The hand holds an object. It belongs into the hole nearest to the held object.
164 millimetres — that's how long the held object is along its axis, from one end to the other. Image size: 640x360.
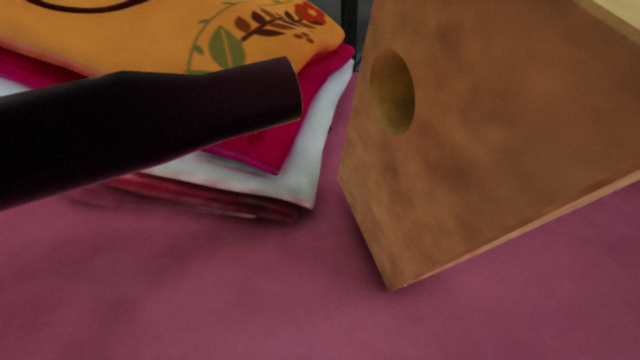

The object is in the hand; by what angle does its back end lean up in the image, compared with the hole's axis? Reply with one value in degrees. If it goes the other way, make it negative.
-1
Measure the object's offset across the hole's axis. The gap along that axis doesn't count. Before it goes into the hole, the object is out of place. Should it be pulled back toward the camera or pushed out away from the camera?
Pulled back
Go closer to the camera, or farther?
Closer.
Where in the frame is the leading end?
(294, 88)
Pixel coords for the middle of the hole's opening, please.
(389, 94)
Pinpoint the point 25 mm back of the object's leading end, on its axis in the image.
(203, 108)
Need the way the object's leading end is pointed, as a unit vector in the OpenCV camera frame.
[0.94, -0.29, 0.21]
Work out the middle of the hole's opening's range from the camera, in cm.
8.2 cm
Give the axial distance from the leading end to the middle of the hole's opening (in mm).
25.3
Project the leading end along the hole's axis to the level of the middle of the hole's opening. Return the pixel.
(374, 71)
